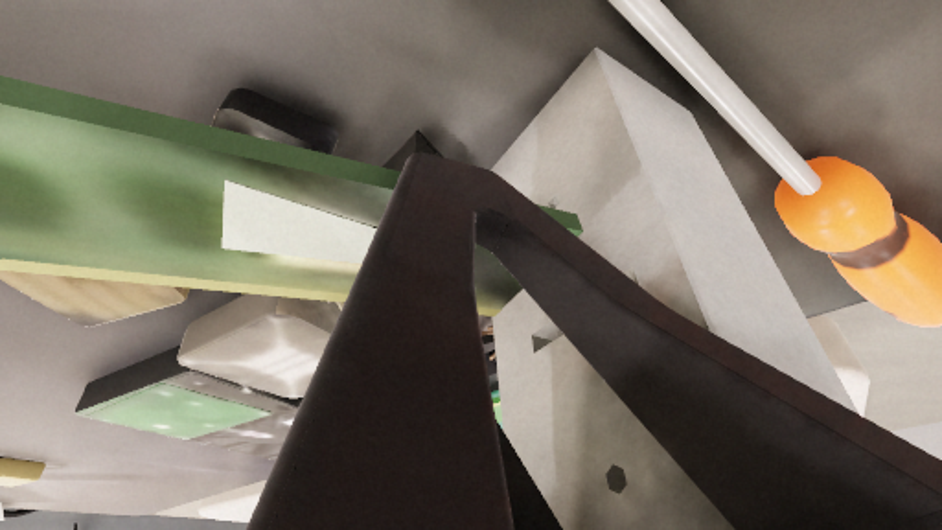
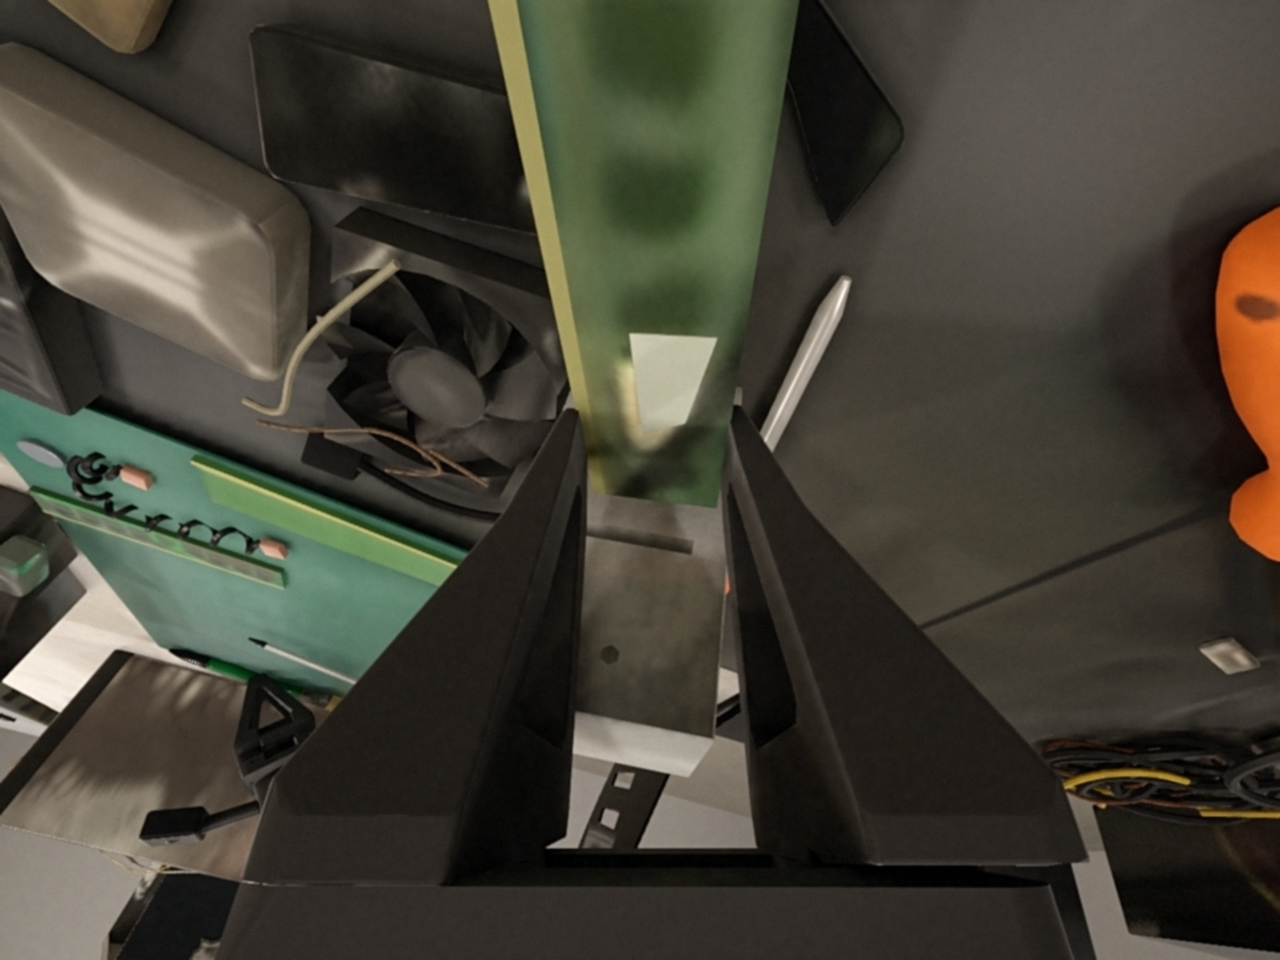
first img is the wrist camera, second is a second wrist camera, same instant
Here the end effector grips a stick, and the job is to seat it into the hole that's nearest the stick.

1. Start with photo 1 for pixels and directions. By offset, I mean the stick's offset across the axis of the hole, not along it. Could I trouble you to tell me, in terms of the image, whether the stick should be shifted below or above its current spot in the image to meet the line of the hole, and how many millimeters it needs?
Below, 5.3 mm
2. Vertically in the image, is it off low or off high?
High
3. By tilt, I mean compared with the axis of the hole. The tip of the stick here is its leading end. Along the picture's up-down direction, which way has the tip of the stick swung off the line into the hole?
Upward
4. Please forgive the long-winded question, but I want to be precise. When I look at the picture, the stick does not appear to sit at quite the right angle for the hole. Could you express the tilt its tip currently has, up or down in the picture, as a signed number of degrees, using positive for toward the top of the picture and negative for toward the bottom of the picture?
+8°
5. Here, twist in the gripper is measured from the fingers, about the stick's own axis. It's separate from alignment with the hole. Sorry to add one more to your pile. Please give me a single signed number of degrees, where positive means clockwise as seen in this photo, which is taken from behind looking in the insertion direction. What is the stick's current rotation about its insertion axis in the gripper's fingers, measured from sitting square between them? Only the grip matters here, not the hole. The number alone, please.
10
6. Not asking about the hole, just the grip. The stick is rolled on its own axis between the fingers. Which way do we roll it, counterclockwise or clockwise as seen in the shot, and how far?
Counterclockwise, 10°
